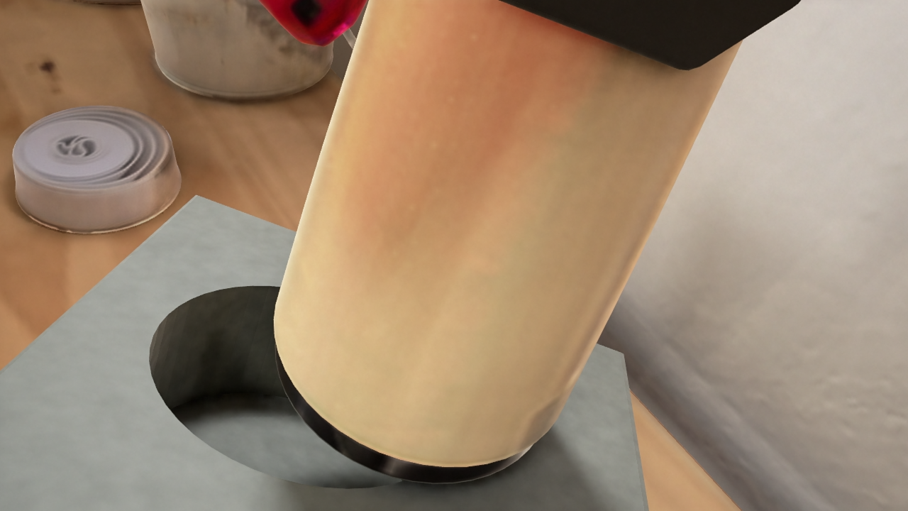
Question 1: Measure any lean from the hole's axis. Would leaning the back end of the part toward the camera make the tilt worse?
Yes

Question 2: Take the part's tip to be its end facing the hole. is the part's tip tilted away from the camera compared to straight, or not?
yes

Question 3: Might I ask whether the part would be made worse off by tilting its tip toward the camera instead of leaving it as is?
No

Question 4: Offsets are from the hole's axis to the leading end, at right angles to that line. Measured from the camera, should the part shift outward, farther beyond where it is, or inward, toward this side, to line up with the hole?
Inward

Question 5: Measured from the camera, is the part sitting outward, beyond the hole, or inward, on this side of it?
Outward

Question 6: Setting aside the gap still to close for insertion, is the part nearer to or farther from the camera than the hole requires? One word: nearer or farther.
farther

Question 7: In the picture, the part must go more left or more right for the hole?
More left

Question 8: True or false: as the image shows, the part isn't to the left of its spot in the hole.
True
